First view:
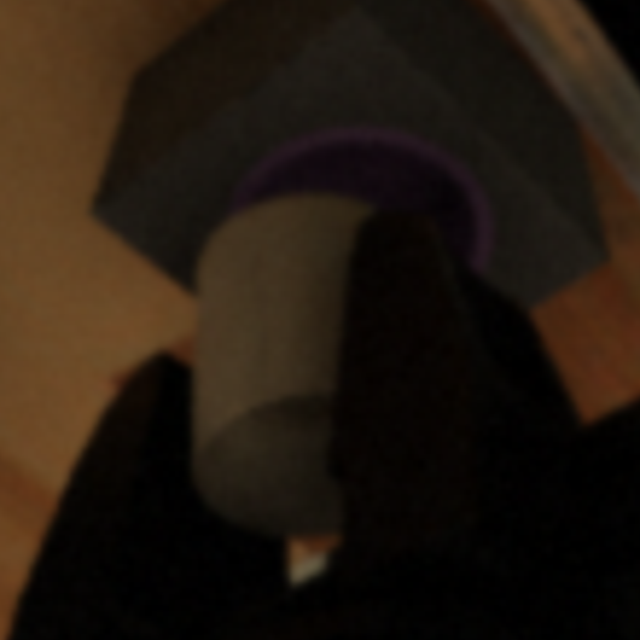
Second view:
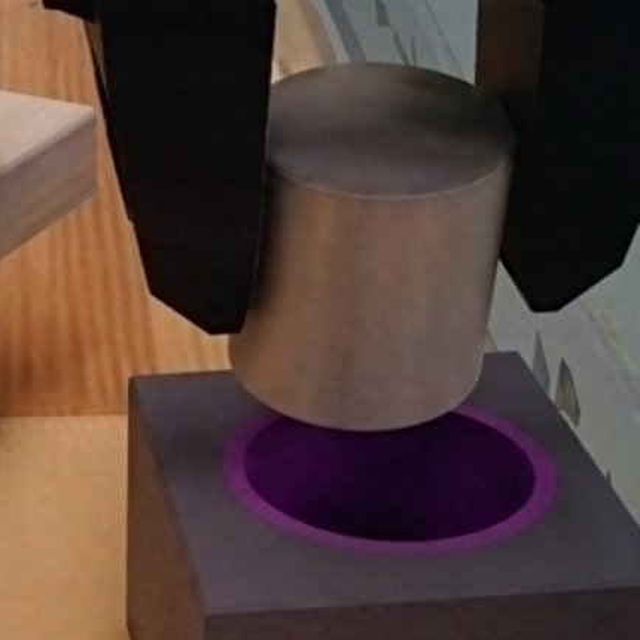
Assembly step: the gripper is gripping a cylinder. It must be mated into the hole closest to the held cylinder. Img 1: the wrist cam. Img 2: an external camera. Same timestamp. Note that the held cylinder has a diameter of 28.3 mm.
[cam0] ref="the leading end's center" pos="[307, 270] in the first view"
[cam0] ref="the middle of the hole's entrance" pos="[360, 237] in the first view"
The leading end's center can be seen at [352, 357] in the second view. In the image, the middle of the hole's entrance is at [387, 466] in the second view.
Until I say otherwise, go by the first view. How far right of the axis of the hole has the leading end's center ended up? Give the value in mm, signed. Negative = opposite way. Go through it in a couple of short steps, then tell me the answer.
Leading end at [307, 270], hole at [360, 237]
Gap along the axis ≈ 10.8 mm
Pushed straight in, it lands at [311, 219]
Its miss has a component of 49.9 px left
Scale that way ≈ 7.26 px/mm
Offset = 49.9 / 7.26 = 6.9 mm
So: -6.9

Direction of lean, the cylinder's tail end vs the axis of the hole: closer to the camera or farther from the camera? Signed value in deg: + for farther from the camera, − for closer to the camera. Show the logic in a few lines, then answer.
If it were straight, the cylinder would be seen about 40° from end-on
It's seen about 47° from end-on
Its tail end leans 47 - 40 = 7° farther from the camera, so its leading end points closer to the camera
So: 7

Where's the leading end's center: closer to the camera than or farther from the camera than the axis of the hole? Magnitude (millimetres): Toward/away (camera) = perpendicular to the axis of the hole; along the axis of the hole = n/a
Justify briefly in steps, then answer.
The first view: leading end at [307, 270], hole at [360, 237]
The second view: leading end at [352, 357], hole at [387, 466]
Let g be the gap along the axis, d the offset away from the first view's camera, and s the offset to the right in the first view
s ≈ -6.9 mm
In the first view it looks 4.4 mm out along the axis: 0.62 g + 0.78 d + 0.02 s = 4.4
In the second view it looks 12.2 mm out along the axis: 0.87 g - 0.43 d - 0.23 s = 12.2
Solving: g = 10.8 mm, d = -2.8 mm
So: 2.8 mm closer

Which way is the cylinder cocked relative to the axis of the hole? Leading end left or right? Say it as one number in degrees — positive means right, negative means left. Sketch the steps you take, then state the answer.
Leading end at [307, 270]
30 mm back along its center line: [321, 468]
If it were straight, that would be at [293, 447]
The difference has a component of 28.6 px right
At about 9.05 px/mm, that's 28.6 / 9.05 = 3.2 mm
Its tail end leans asin(3.2 / 30) = 6° that way, so its leading end points left
So: -6

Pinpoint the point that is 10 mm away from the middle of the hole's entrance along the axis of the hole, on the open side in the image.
[359, 284]

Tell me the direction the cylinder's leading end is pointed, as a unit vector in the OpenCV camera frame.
[-0.10, -0.64, 0.76]

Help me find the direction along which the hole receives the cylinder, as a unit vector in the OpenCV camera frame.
[0.00, -0.55, 0.84]

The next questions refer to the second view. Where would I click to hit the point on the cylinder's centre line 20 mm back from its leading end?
[369, 208]

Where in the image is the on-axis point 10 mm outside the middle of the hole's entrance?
[393, 389]

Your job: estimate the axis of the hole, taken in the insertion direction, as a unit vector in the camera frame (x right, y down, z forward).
[0.05, 0.87, 0.50]

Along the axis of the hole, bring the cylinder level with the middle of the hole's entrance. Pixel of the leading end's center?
[347, 440]

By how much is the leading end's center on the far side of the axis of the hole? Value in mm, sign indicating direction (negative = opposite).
5.7

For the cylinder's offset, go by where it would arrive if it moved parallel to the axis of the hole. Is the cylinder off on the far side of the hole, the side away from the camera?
Yes
